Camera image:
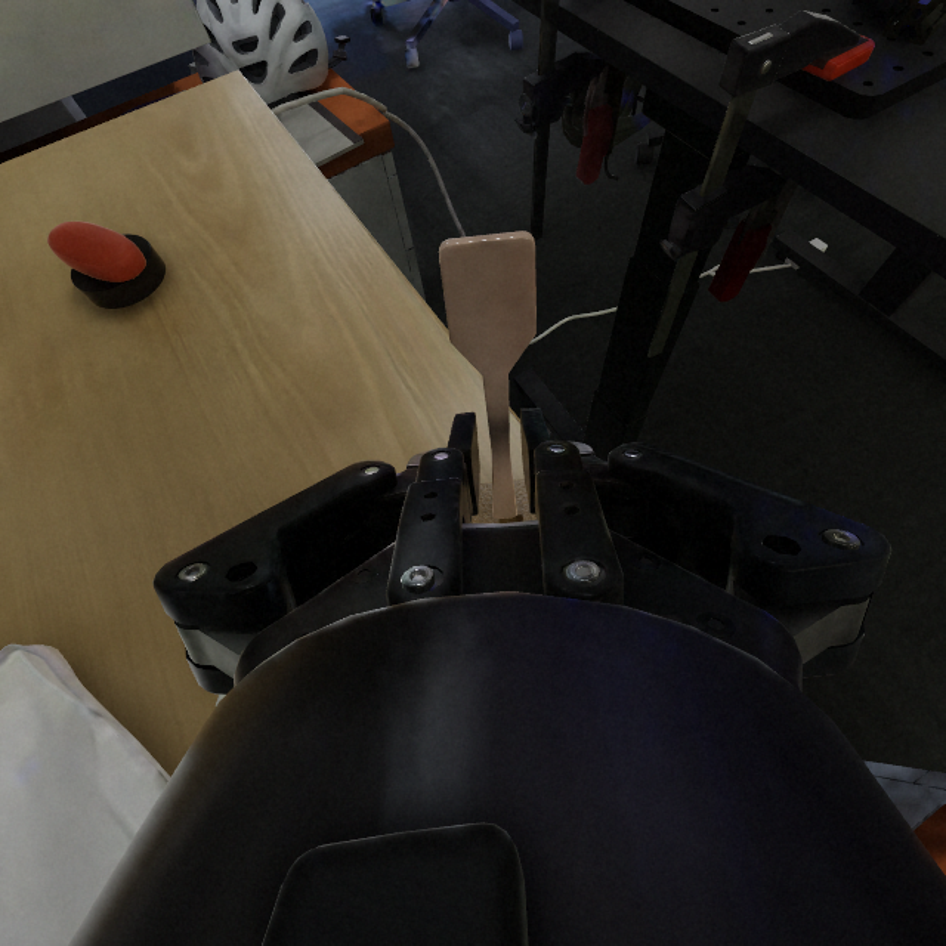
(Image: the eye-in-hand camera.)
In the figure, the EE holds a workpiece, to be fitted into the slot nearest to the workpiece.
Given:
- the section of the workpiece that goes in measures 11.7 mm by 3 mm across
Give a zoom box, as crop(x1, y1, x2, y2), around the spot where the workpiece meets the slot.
crop(410, 440, 560, 590)
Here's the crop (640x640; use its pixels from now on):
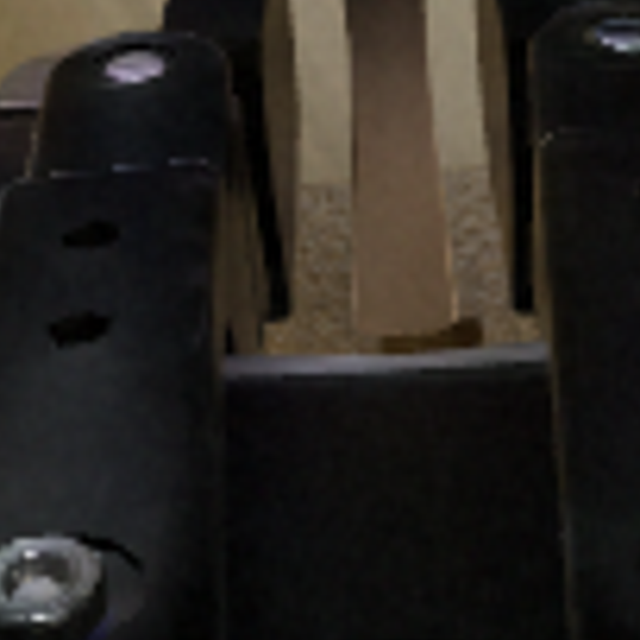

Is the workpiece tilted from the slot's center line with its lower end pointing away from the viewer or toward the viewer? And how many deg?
4 deg toward

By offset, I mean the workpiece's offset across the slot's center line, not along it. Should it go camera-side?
No.

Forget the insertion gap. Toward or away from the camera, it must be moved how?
Away from the camera

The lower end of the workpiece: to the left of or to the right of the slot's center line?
left

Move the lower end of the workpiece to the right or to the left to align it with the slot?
right
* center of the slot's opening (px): (430,336)
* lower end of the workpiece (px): (406,324)
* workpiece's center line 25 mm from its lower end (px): (399,222)
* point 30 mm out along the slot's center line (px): (426,236)
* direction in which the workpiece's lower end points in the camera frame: [0.09, 0.50, 0.86]
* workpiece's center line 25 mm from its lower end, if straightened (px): (399,238)
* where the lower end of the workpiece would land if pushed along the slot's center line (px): (408,352)
